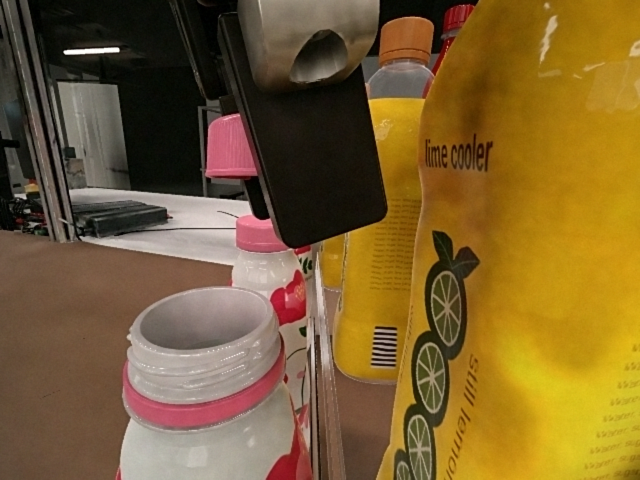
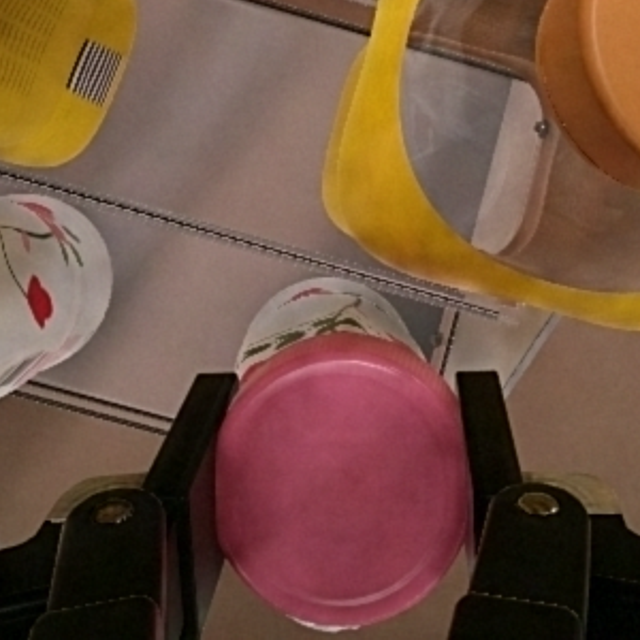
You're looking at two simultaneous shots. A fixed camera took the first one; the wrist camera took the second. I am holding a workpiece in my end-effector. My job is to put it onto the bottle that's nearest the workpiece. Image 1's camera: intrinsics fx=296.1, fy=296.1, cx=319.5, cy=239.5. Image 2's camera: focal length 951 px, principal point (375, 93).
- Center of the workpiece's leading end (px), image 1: (291, 178)
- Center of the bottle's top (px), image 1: (207, 312)
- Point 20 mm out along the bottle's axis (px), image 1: (202, 239)
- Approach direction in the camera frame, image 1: [-0.04, 0.96, 0.27]
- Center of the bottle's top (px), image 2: (339, 535)
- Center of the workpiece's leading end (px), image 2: (345, 466)
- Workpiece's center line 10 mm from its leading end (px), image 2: (340, 484)
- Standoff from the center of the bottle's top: 35 mm
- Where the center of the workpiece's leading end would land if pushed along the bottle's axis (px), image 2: (339, 415)
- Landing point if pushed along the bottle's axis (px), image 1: (290, 303)

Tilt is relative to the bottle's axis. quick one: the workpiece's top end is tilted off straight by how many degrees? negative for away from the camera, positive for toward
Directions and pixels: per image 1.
-6°

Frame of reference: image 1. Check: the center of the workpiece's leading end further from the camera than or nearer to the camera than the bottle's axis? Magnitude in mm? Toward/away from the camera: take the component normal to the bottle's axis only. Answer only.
Further, 2 mm
